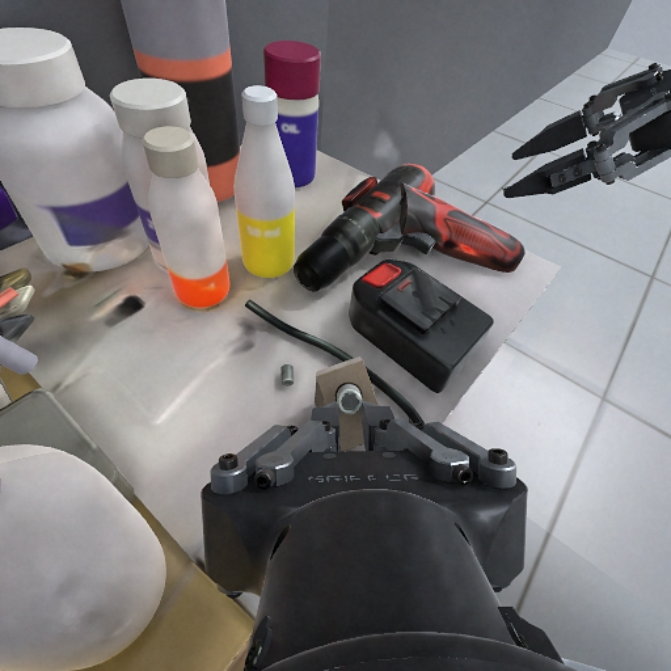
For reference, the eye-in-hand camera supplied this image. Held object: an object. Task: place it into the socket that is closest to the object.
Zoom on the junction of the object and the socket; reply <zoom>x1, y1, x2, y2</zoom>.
<zoom>280, 320, 420, 460</zoom>
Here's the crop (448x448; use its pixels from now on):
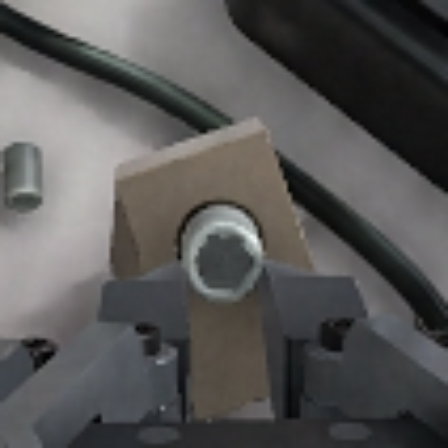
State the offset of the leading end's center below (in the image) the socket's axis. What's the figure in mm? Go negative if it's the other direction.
-1.5
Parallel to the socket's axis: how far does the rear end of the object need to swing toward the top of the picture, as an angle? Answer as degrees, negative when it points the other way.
+2
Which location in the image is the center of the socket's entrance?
(219, 243)
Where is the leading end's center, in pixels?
(220, 242)
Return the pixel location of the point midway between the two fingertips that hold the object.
(220, 275)
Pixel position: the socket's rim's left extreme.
(175, 243)
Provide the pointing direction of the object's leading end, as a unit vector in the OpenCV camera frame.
[0.01, -0.06, 1.00]
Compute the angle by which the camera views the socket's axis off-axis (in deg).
10°
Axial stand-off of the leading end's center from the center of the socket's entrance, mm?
Can't tell exactly when looking along the axis: probably 0 to 17 mm. A look from the side would settle it.
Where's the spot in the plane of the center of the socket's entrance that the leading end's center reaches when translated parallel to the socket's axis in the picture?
(218, 235)
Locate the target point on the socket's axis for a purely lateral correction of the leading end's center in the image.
(222, 251)
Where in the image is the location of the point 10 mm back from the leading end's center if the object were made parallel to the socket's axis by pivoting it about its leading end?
(223, 252)
